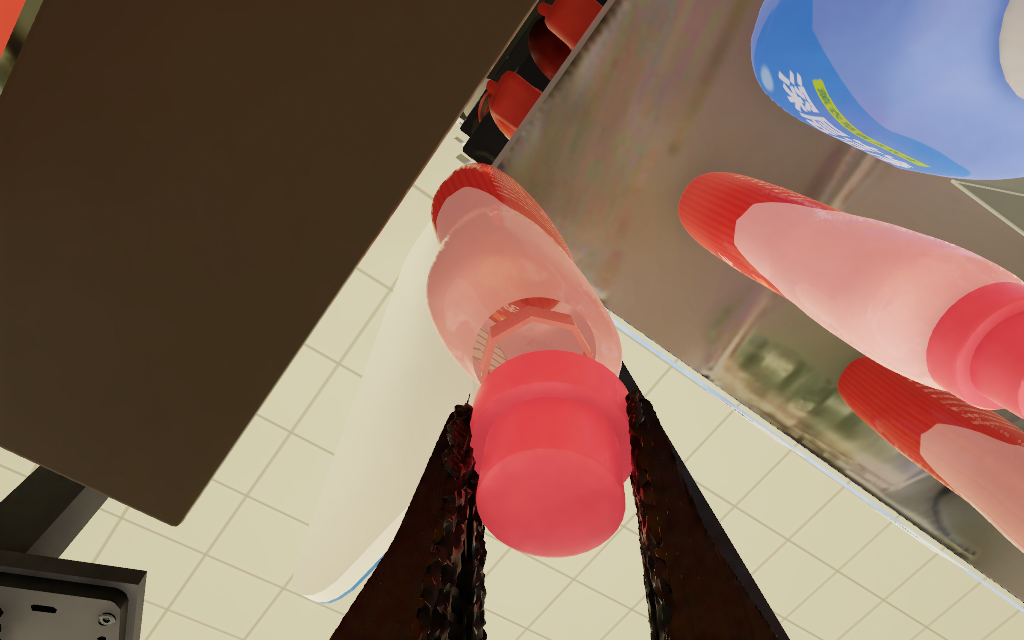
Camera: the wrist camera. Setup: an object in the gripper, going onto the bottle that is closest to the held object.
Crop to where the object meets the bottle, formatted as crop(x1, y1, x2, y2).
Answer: crop(400, 180, 710, 490)
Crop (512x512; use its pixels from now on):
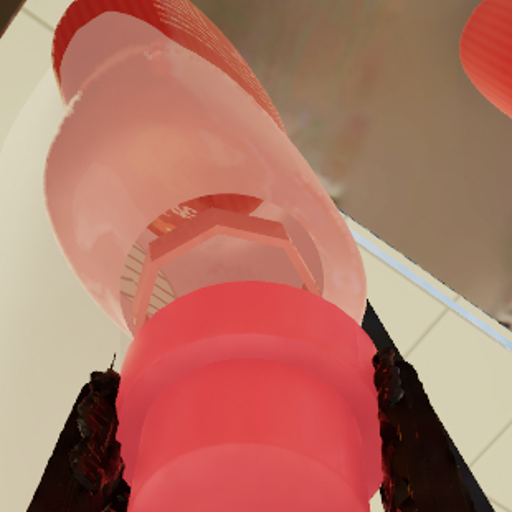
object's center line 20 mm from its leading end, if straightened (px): (278, 486)
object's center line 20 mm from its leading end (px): (249, 499)

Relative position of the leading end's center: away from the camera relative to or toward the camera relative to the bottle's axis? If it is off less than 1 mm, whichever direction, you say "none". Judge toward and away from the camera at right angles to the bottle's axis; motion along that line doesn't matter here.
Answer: none

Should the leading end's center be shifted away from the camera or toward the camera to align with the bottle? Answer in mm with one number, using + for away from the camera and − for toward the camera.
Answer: 0.2
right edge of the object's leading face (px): (385, 373)

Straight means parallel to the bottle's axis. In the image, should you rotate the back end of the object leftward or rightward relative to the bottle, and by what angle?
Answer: Rightward, 11°

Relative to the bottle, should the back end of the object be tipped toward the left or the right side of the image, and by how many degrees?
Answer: Toward the right side, 11 degrees

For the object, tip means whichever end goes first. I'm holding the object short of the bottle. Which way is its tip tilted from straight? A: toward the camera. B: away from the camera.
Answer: A
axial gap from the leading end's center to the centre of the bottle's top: 25.6 mm
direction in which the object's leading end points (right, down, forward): [0.08, -0.46, 0.88]
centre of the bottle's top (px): (228, 312)
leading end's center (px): (251, 396)
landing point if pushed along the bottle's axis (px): (227, 311)
